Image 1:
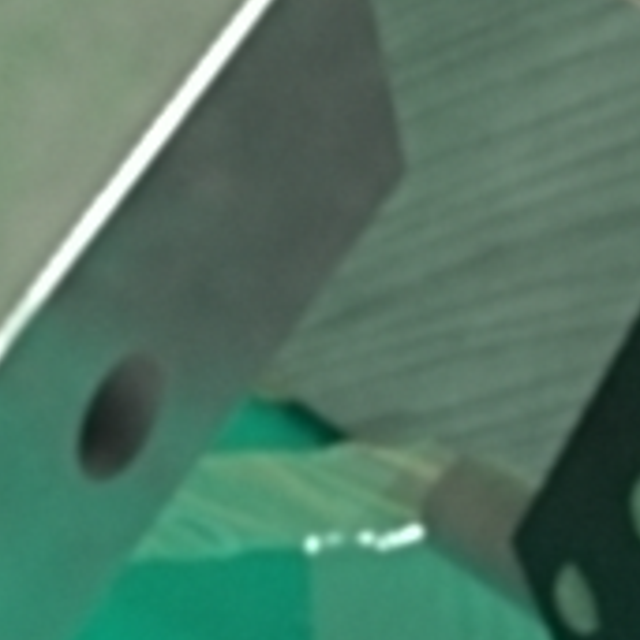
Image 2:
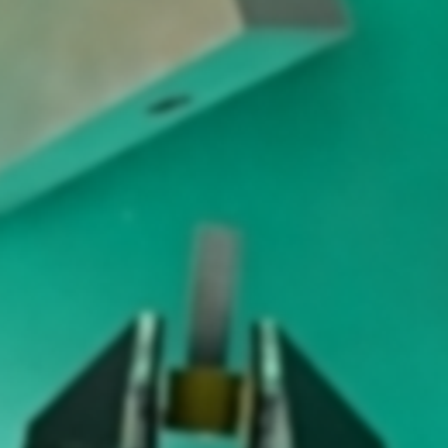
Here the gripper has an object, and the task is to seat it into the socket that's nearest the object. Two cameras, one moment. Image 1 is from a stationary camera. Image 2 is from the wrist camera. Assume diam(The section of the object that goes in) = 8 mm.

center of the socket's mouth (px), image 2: (167, 105)
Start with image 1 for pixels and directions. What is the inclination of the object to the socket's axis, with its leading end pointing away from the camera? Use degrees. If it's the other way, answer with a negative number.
+22.6
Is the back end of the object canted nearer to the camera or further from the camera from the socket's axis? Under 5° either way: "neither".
nearer
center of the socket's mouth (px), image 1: (121, 417)
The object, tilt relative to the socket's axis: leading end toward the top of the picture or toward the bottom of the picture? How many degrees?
up, 5.2°
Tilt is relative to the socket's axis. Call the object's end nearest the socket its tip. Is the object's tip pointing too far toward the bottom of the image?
No
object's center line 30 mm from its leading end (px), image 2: (203, 389)
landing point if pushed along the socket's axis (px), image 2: (177, 96)
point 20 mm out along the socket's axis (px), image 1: (346, 533)
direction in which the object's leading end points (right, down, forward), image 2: [0.08, -0.98, 0.21]
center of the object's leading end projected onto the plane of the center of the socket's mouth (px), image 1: (152, 348)
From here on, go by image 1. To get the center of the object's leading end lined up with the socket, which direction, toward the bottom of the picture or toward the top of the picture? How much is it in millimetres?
down, 5.5 mm
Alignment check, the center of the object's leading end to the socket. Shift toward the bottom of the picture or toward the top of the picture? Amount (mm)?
down, 5.5 mm
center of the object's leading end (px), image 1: (461, 504)
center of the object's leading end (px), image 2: (218, 229)
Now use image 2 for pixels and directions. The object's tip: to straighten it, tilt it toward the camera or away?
Toward, by 5.6°.
